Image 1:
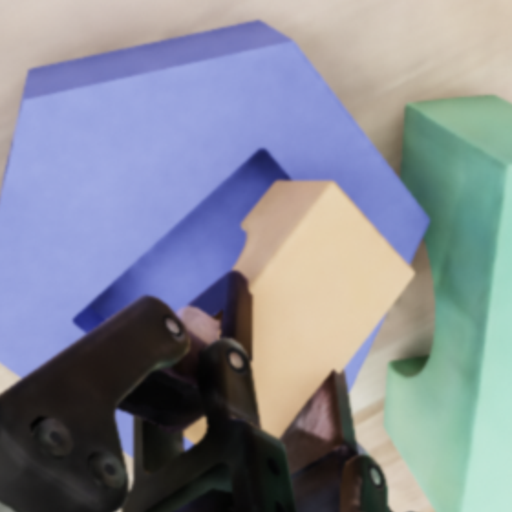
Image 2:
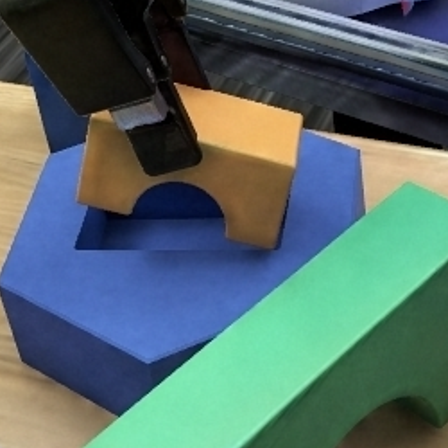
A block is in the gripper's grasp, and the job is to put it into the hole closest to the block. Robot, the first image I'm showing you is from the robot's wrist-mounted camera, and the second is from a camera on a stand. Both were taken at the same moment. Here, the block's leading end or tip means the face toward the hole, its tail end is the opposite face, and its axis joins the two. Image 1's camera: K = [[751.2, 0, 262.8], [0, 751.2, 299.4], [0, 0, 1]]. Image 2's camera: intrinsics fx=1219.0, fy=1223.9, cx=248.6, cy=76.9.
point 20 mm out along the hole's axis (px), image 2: [177, 173]
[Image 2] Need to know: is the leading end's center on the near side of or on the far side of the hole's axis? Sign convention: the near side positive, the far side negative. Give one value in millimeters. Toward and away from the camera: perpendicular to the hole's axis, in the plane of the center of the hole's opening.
9.3
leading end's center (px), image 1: [241, 310]
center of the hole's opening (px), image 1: [208, 278]
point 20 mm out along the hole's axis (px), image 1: [220, 306]
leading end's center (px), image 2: [181, 199]
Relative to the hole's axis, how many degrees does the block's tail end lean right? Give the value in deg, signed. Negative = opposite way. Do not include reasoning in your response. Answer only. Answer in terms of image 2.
20.6
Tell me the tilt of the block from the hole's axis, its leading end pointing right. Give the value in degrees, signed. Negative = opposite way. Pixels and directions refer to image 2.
-20.6
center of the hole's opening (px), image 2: [185, 212]
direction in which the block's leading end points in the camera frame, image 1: [-0.40, -0.14, 0.91]
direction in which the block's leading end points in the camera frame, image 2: [-0.23, 0.84, 0.49]
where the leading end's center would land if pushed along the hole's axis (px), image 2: [187, 227]
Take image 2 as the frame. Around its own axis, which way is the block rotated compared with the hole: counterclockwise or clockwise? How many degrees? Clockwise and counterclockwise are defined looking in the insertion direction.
2.2 deg counterclockwise
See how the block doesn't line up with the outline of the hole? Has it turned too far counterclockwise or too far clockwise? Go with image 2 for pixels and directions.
counterclockwise
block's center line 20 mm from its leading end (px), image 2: [192, 157]
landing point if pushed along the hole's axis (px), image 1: [232, 290]
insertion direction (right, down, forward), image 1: [-0.24, -0.46, 0.86]
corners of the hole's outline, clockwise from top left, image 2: [97, 179], [292, 176], [281, 249], [72, 250]
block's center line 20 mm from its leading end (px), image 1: [266, 321]
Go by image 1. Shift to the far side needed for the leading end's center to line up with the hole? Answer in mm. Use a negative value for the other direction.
-7.6
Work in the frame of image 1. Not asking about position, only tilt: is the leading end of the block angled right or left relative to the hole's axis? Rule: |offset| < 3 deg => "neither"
left
